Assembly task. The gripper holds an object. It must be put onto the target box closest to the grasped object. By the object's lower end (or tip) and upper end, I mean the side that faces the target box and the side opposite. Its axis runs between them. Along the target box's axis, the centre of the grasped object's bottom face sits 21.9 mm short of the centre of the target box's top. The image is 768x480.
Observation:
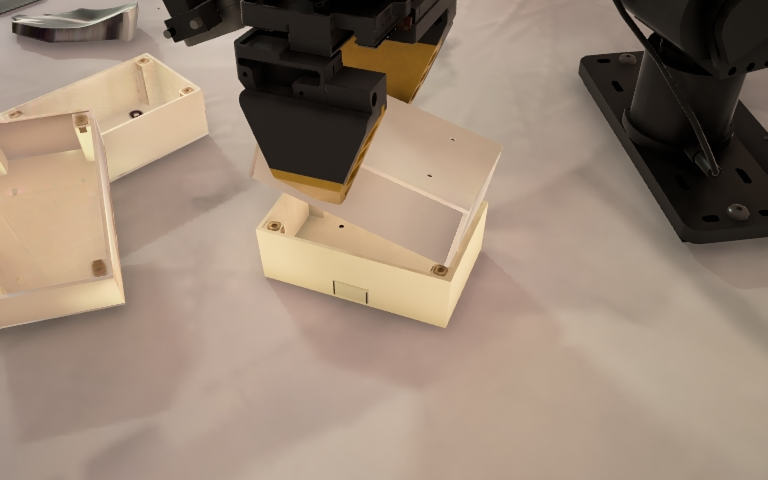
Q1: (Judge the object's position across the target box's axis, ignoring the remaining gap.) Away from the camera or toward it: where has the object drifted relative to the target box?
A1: Toward it

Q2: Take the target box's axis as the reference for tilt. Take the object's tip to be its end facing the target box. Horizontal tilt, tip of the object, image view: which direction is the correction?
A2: Right

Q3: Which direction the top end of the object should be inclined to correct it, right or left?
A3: It should be inclined to the left.

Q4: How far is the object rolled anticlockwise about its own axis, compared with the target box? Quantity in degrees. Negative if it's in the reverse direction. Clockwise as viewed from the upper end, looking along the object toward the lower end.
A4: 0

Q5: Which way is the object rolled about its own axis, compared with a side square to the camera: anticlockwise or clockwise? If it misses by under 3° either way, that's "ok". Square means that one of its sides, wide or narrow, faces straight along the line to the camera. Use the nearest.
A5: Clockwise

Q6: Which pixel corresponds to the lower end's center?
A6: (371, 187)

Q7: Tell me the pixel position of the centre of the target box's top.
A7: (374, 215)

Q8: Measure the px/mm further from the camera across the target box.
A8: 1.2

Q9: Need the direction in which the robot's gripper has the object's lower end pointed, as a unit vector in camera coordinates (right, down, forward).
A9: [-0.25, 0.73, 0.64]

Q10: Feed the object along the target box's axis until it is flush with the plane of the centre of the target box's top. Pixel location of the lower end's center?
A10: (371, 219)

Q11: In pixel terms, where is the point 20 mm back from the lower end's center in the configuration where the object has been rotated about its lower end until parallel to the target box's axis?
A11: (370, 156)
